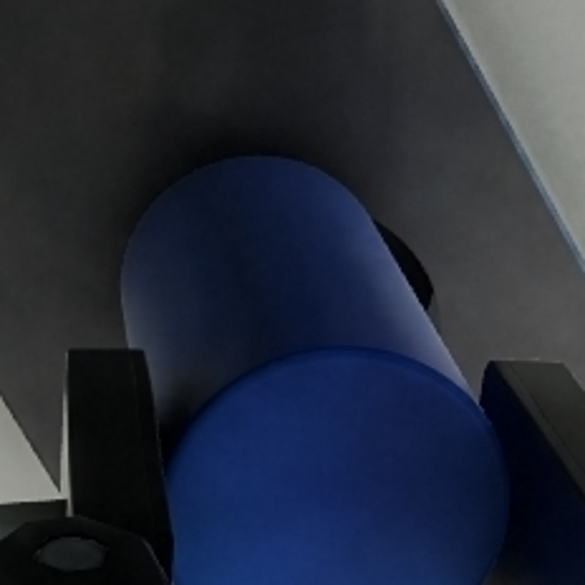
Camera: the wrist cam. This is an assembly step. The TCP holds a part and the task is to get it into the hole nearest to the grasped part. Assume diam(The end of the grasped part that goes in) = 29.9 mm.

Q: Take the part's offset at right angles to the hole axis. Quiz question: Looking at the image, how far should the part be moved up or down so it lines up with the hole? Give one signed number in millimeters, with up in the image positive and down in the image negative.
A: -6.5 mm

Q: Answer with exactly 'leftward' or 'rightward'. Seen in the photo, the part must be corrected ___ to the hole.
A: rightward

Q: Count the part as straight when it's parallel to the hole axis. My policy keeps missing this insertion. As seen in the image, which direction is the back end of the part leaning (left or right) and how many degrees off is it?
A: Right, 11 degrees

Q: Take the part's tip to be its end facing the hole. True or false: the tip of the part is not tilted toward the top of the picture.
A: False

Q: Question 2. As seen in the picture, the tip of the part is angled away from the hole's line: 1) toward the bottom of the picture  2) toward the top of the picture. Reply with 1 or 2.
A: 2
